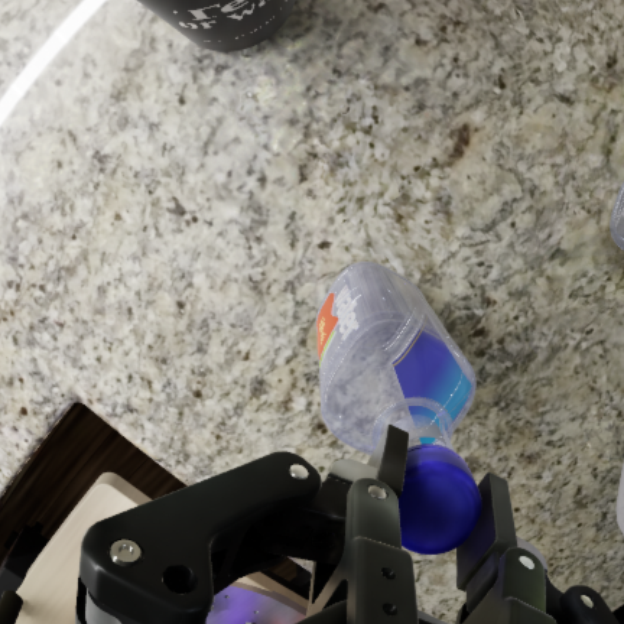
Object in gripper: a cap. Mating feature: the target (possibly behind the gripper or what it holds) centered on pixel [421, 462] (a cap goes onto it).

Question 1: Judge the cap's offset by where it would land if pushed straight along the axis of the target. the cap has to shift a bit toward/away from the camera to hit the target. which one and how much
away, 3.8 mm
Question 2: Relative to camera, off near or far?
Near
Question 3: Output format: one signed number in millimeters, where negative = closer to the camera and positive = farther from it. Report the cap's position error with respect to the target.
-3.8
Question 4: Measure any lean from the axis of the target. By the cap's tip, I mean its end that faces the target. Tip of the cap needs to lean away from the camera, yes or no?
No
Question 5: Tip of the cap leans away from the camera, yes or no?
Yes
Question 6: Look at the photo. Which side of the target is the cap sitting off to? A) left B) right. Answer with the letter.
A
